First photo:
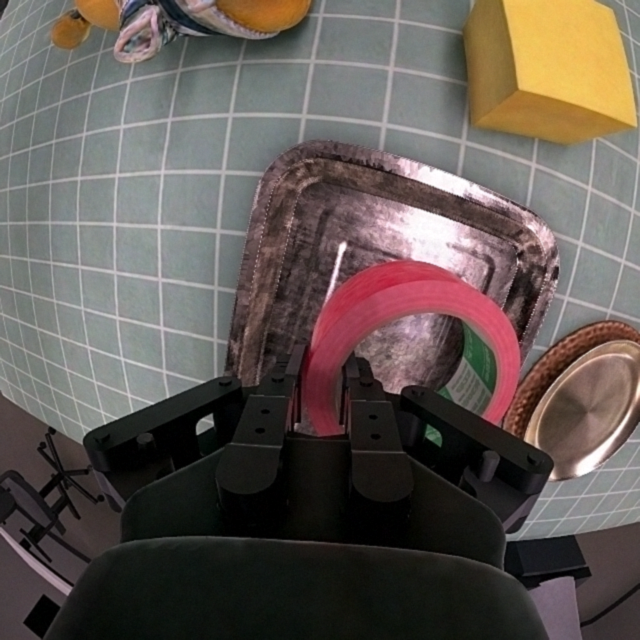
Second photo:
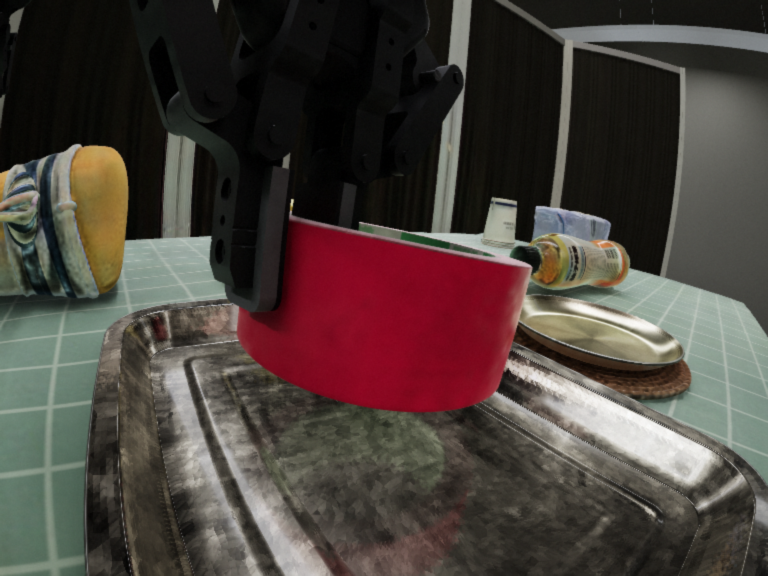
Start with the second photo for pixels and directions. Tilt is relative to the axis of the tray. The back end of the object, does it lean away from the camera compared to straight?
Yes

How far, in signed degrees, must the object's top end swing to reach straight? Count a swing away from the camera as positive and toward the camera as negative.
-4.2°

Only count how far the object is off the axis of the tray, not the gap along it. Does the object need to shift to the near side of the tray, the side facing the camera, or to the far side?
near

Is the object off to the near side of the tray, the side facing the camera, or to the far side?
far

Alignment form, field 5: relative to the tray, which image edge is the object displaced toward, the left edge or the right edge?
Left edge

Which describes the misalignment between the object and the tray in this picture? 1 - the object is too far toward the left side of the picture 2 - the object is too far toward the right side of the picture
1

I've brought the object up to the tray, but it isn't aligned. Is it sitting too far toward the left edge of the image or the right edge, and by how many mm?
The left edge, 8 mm

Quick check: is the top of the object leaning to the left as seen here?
No.

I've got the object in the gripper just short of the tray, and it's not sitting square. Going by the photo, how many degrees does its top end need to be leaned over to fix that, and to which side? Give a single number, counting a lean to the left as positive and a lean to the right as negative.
5.3°
